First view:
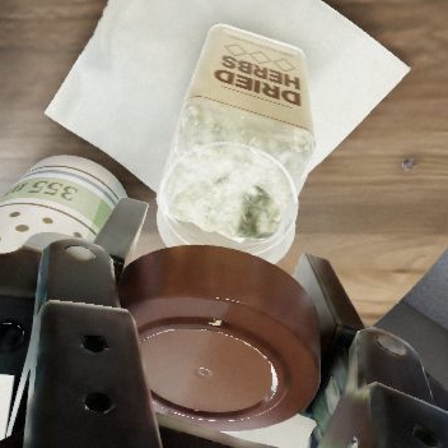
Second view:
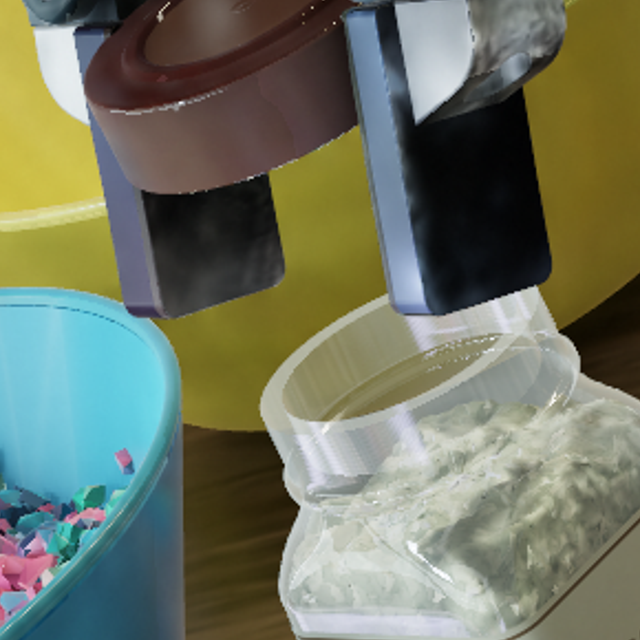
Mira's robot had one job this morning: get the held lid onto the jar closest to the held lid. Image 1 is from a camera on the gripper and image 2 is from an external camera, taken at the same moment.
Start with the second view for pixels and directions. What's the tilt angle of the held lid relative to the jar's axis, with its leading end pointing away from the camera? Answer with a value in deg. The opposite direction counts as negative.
1

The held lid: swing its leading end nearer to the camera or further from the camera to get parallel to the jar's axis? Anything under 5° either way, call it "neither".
neither

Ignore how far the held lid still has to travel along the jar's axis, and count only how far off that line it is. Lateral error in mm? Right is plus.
1.6 mm

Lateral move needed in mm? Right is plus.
-1.6 mm

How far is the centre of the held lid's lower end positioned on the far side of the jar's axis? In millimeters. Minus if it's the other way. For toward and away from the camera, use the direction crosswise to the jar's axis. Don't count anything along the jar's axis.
2.1

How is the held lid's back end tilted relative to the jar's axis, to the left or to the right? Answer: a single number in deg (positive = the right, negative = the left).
-2

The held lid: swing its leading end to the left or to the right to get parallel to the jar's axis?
left
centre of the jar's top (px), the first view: (225, 225)
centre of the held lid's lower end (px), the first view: (211, 321)
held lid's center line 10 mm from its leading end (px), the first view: (204, 362)
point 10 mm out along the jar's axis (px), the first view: (221, 250)
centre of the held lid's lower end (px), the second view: (288, 91)
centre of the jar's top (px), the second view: (398, 350)
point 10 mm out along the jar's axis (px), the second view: (366, 282)
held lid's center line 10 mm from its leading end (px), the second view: (252, 22)
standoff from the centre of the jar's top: 36.1 mm
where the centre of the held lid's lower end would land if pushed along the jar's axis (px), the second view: (407, 338)
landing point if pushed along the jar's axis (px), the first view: (225, 218)

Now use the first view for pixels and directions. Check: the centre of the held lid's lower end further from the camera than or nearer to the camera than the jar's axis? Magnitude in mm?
2.6 mm nearer

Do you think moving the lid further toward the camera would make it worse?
Yes
